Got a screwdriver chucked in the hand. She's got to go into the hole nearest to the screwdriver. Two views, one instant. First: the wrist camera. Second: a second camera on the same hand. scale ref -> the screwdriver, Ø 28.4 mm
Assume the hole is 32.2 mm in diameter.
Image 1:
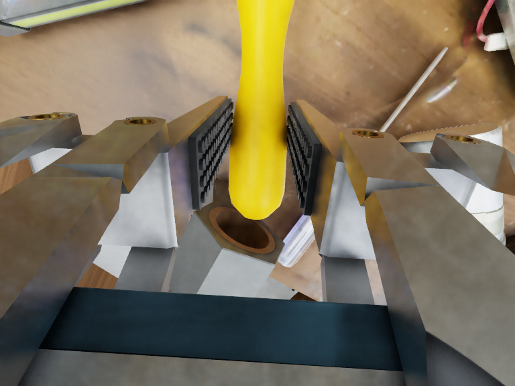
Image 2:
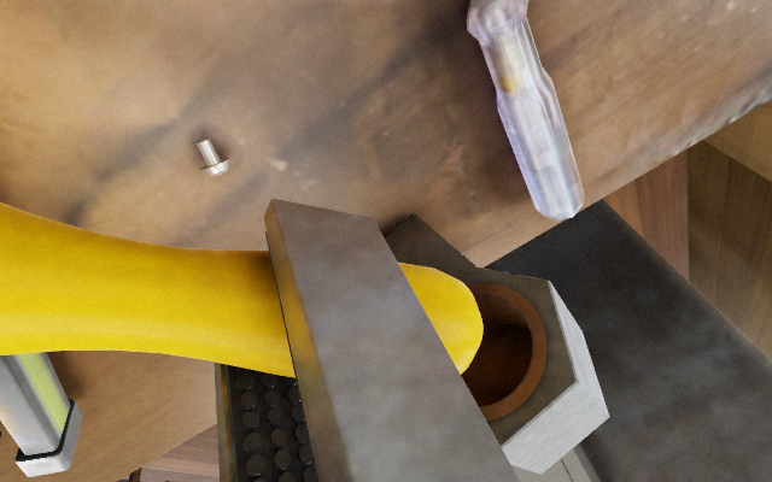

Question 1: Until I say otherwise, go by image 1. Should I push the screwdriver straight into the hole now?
Not yet. Swing the screwdriver's rear end 26° right and 6° away from the camera, pivoting on its leading end. Move the screwdriver 1.8 mm left. Then slide it straight in.
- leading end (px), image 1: (255, 213)
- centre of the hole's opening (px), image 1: (243, 228)
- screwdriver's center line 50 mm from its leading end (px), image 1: (258, 116)
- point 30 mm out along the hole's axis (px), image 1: (270, 181)
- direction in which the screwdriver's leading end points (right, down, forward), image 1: [-0.03, 0.93, 0.36]
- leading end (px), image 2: (463, 328)
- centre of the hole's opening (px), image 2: (474, 346)
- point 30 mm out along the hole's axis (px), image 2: (422, 305)
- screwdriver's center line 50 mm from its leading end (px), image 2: (277, 311)
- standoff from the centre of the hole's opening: 10.6 mm
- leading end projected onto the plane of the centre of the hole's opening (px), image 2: (479, 341)
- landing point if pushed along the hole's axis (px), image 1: (246, 229)
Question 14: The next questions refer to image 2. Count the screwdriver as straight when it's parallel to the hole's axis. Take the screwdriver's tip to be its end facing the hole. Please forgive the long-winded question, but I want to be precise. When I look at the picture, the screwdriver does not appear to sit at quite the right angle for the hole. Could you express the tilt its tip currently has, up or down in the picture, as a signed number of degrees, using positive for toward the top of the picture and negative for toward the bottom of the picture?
+9°
